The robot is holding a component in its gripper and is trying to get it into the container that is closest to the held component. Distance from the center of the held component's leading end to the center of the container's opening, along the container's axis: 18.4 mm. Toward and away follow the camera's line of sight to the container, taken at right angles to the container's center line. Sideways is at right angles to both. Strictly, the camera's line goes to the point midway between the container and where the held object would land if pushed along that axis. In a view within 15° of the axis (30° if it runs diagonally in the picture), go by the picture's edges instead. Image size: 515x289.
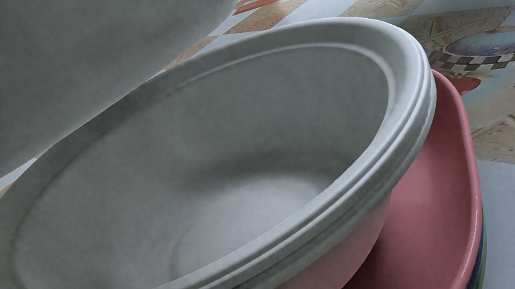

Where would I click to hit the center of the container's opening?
x=185, y=127

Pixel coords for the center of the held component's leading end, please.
x=115, y=97

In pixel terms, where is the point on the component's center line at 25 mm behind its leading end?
x=53, y=16

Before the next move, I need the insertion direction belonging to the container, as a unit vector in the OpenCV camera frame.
[0.40, 0.80, 0.45]

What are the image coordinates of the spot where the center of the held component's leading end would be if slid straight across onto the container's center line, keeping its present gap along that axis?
x=154, y=73

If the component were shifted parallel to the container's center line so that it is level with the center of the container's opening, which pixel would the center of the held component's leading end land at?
x=149, y=151

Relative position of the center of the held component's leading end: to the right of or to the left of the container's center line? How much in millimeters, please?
left, 12 mm

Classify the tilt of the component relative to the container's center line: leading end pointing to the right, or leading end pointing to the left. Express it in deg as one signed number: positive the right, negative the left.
6

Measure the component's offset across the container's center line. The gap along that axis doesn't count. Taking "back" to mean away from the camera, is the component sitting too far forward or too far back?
too far forward

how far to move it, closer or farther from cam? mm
farther, 2 mm

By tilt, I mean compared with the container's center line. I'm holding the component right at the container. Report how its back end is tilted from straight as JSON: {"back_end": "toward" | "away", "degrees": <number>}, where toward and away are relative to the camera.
{"back_end": "away", "degrees": 12}

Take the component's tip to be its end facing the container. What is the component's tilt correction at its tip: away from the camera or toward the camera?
The tip needs 12° away from the camera.

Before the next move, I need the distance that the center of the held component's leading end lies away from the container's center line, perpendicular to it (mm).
12 mm
